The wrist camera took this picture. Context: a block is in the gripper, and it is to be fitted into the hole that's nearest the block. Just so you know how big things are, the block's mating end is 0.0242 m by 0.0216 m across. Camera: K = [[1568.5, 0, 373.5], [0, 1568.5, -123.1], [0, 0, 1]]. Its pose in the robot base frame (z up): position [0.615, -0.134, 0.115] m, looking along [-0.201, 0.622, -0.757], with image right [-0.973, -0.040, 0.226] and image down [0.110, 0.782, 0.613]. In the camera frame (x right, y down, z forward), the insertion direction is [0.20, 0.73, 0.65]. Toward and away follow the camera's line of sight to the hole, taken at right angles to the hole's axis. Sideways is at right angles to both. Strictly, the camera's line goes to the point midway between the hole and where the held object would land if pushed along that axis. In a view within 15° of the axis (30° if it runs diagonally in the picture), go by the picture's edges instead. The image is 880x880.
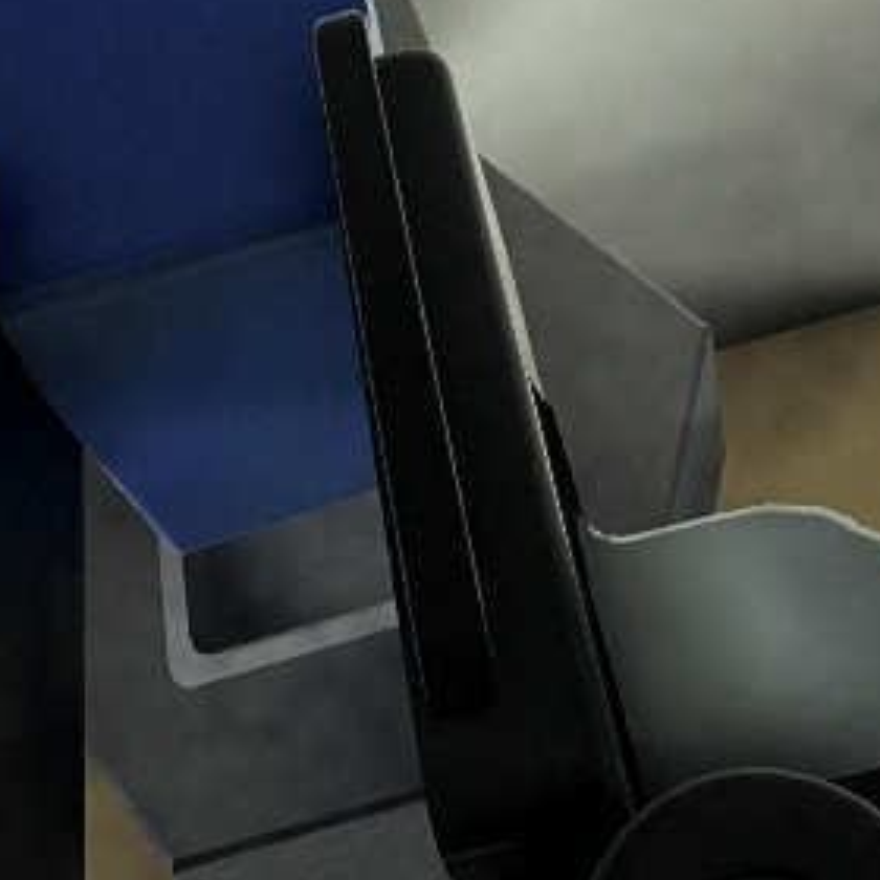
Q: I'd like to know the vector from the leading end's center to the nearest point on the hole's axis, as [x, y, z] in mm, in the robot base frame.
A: [1.4, 0.4, -4.9]
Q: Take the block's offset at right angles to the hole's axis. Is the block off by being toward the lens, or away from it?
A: Toward the lens, 5 mm.
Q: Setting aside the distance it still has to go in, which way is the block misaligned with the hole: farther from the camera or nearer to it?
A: Nearer
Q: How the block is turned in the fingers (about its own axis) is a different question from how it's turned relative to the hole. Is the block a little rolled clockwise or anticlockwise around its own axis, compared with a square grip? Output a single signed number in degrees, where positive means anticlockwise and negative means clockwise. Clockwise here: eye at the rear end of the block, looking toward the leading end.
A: 4
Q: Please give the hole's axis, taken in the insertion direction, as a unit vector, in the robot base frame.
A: [-0.25, 0.97, 0.00]
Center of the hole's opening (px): (329, 434)
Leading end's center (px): (300, 346)
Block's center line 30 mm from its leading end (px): (159, 47)
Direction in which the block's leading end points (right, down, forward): [0.22, 0.73, 0.65]
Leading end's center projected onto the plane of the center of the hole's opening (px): (362, 486)
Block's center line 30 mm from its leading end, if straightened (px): (168, 45)
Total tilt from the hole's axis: 1°
